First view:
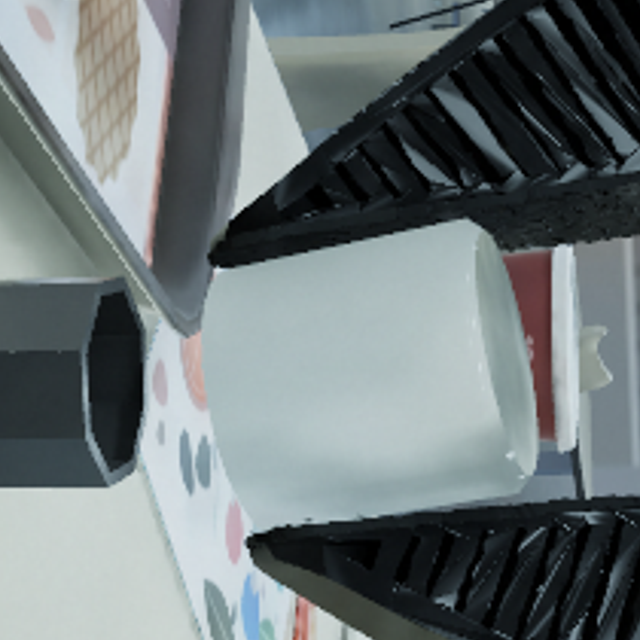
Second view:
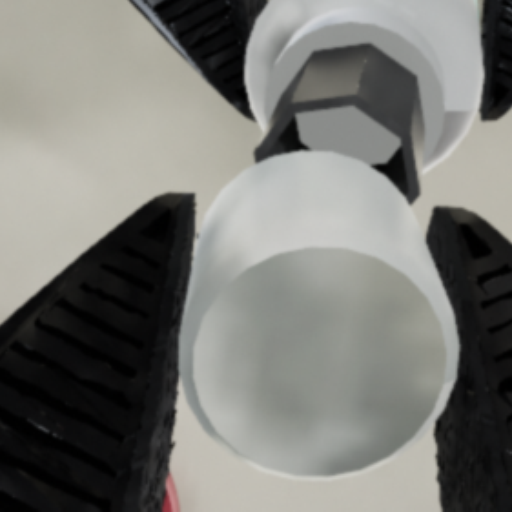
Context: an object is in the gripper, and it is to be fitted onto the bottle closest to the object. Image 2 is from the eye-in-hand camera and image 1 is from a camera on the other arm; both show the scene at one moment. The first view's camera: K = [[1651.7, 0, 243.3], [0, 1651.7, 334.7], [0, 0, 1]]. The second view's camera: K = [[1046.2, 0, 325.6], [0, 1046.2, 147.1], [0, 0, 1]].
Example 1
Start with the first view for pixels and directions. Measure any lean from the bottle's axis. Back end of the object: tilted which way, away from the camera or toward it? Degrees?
Toward the camera, 5°
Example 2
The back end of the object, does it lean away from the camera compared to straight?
No
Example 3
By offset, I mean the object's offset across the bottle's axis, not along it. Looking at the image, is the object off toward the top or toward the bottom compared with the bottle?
It's off toward the bottom of the image.
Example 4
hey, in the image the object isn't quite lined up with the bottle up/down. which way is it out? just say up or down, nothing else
down
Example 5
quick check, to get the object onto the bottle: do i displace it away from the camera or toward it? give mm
toward the camera, 6.0 mm
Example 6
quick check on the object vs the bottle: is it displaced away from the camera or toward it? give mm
away from the camera, 6.0 mm
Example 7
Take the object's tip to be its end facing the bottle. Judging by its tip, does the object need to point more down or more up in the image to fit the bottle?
up
